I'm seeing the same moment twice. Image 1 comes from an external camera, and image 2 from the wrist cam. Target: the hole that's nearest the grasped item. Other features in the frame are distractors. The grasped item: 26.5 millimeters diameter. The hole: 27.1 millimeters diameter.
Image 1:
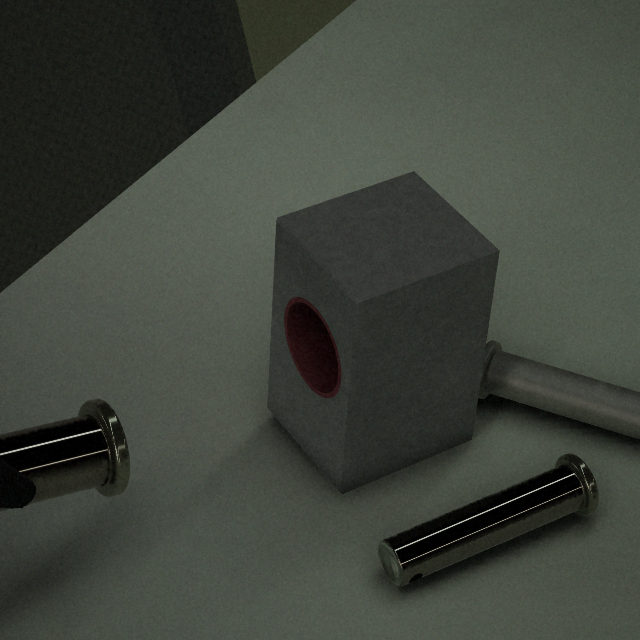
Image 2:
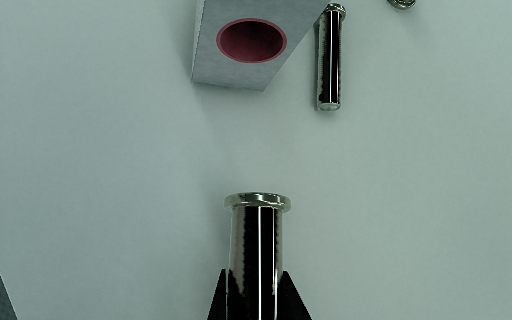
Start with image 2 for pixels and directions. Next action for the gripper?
Tilt the grasped item's tail end 7.3 degrees further from the camera, pivoting on its leading end. Shift the grasped item 3.2 mm to the left and 4.5 mm nearer to the camera. Then guide it straight in.
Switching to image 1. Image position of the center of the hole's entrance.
(312, 347)
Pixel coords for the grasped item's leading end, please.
(110, 446)
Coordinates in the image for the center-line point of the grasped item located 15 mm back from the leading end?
(58, 458)
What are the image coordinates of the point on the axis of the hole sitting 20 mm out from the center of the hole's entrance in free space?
(251, 370)
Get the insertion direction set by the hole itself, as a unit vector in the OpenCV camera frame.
[0.84, -0.31, 0.43]
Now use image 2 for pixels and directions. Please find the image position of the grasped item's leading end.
(257, 199)
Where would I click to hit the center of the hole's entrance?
(251, 43)
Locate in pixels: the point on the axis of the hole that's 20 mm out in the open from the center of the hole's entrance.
(250, 86)
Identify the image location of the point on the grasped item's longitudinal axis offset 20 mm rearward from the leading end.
(256, 252)
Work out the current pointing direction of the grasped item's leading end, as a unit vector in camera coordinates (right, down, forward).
[0.03, -0.94, 0.34]
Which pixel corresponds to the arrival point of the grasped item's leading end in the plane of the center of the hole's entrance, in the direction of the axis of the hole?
(258, 50)
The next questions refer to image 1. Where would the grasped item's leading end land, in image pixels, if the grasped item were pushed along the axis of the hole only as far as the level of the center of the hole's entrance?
(319, 365)
